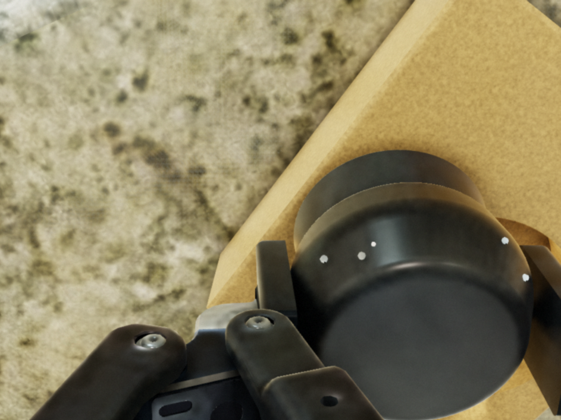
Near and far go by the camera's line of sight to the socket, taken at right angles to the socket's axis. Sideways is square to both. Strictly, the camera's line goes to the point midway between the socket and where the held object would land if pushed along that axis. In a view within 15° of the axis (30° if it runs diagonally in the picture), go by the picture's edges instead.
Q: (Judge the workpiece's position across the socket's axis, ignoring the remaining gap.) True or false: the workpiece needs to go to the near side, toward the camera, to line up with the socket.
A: False

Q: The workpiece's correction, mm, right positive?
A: 13.7 mm

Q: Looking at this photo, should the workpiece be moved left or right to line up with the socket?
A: It should be moved right.

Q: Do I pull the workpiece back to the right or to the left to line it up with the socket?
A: right

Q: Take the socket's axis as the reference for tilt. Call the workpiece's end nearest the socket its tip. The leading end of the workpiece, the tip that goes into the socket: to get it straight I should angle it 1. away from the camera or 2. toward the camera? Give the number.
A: 1

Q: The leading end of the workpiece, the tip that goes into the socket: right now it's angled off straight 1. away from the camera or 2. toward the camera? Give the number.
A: 2
